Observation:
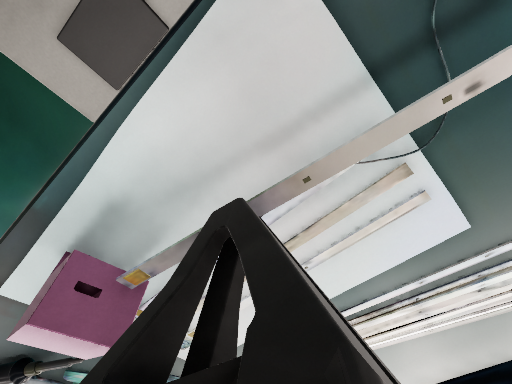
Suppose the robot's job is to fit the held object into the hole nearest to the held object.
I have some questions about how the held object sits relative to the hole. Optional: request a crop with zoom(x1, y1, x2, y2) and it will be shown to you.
zoom(30, 230, 160, 360)
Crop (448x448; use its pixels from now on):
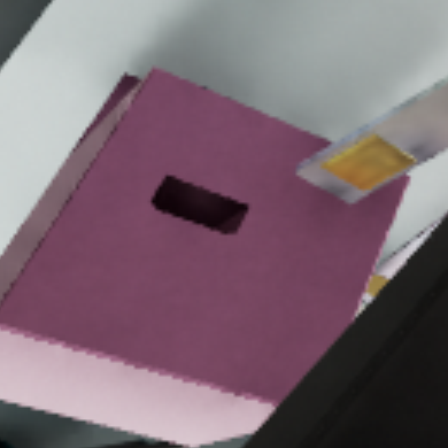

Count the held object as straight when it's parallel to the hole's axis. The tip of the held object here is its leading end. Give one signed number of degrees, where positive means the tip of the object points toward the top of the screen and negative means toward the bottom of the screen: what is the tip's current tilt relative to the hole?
-14.0

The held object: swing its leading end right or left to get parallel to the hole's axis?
right

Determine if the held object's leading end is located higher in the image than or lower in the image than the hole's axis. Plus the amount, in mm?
lower, 1.0 mm

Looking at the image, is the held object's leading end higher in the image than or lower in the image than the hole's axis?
lower

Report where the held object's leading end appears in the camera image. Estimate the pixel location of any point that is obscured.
[324, 184]

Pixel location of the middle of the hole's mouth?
[200, 206]

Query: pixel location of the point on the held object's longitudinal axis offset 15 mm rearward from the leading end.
[408, 136]

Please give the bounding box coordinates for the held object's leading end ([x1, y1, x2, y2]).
[294, 164, 353, 204]

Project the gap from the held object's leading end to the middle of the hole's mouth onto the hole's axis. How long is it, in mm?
24.4 mm

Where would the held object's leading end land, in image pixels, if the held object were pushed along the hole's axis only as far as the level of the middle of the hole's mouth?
[256, 225]
